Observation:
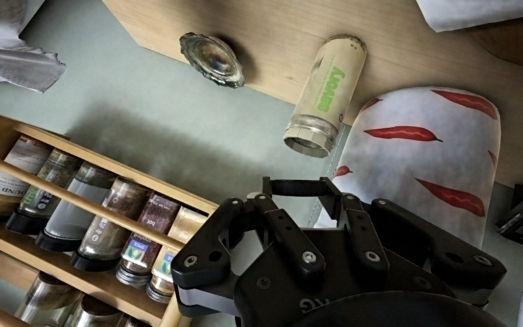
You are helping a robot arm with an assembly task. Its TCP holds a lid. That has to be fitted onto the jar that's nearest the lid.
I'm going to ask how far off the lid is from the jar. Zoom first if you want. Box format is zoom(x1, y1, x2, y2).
zoom(270, 140, 370, 240)
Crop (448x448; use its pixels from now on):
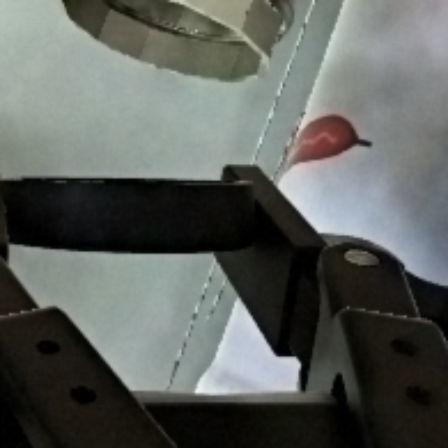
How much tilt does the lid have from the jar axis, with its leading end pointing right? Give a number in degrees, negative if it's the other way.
-20.7
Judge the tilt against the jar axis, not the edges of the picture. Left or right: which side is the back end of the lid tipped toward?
Right
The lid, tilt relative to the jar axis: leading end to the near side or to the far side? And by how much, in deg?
near side, 9.0 degrees
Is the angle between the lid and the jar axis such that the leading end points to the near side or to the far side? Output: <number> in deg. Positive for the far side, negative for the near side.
-9.0
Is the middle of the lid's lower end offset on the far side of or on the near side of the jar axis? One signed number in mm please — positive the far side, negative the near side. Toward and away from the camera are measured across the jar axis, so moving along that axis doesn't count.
2.0
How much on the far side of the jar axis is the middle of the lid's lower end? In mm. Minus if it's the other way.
2.0
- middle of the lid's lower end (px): (118,179)
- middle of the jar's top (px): (158,35)
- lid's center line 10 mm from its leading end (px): (118,230)
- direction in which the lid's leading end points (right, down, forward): [0.01, -1.00, 0.07]
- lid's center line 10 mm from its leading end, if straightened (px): (100,227)
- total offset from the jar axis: 3.6 mm
